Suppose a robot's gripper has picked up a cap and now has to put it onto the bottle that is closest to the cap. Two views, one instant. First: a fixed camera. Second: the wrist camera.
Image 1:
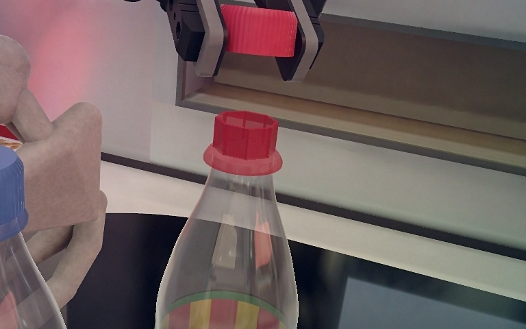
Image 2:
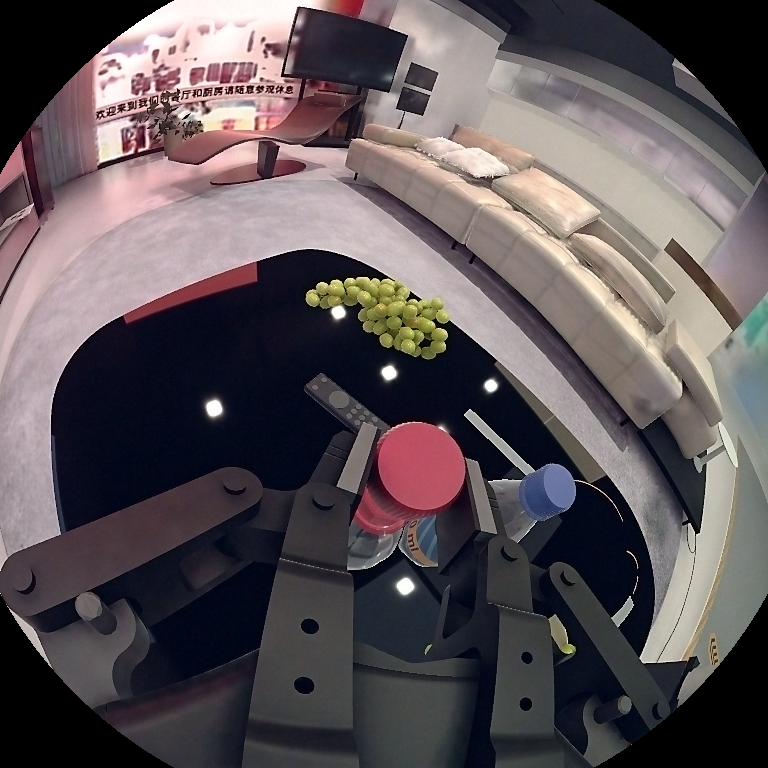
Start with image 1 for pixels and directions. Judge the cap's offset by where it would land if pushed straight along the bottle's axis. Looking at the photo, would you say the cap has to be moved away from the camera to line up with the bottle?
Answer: No
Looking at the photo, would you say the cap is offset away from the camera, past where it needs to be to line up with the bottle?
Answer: Yes
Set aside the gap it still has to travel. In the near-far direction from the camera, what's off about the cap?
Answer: It's too far from the camera.
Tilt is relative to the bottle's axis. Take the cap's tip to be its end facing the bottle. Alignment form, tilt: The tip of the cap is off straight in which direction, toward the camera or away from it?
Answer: The tip is off straight by 6° toward the camera.
